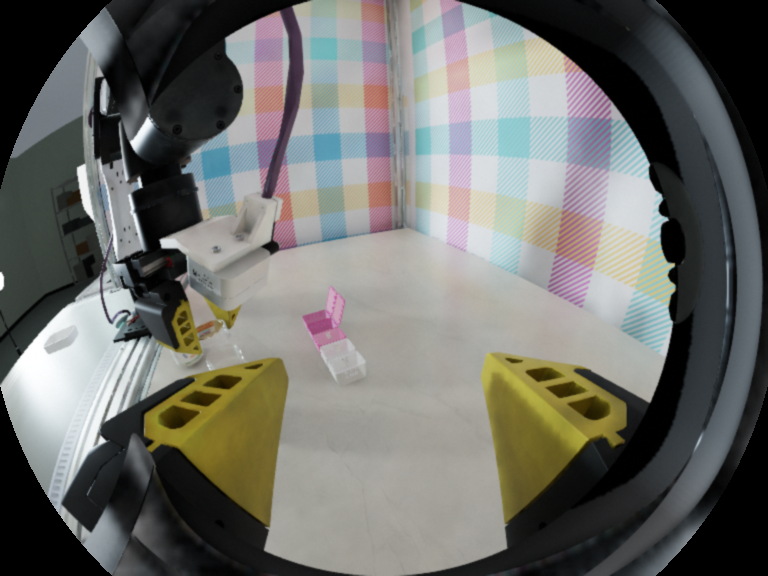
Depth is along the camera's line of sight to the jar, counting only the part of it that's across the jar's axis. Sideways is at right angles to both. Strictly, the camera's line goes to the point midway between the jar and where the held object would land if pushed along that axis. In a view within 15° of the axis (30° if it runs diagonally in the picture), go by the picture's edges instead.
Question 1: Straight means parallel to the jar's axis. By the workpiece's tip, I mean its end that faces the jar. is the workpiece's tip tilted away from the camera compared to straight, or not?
no
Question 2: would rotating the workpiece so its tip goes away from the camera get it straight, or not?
yes
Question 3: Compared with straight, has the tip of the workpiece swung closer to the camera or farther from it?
closer
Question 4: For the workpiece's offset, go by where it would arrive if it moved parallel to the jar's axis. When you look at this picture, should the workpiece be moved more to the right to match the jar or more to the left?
right
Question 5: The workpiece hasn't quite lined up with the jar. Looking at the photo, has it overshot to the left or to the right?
It has overshot to the left.
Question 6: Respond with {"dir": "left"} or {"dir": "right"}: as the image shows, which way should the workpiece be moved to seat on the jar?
{"dir": "right"}
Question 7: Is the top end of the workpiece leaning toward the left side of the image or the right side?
Left side
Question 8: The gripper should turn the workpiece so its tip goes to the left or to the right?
So the tip goes to the left.
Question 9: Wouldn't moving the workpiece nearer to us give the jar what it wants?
Yes
